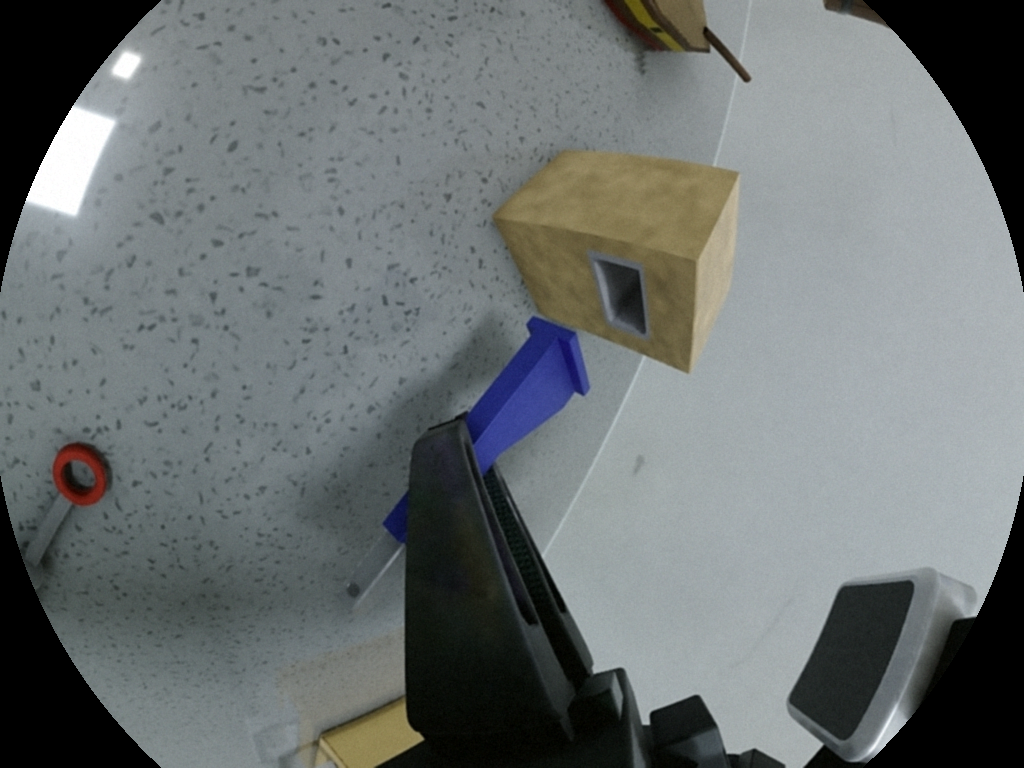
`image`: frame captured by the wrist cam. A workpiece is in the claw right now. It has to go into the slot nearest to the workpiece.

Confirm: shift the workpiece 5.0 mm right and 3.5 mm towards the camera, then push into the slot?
No. Swing the workpiece's back end 3° away from the camera, pivoting on its leading end. Then make that move, and slide it straight in.
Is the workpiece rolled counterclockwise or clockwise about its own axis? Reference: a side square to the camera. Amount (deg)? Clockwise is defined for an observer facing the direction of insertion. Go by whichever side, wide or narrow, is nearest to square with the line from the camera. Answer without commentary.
29° counterclockwise
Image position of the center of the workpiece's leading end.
[564, 355]
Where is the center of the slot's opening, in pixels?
[622, 298]
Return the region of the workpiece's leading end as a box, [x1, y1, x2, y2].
[532, 314, 591, 390]
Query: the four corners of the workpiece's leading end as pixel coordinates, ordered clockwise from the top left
[532, 314], [577, 332], [591, 390], [555, 373]
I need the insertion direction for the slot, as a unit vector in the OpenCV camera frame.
[0.58, -0.78, 0.21]
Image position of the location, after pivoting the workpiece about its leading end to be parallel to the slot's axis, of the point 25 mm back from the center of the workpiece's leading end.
[520, 417]
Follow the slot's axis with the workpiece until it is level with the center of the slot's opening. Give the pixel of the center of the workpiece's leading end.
[607, 295]
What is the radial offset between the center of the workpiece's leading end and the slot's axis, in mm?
6.2
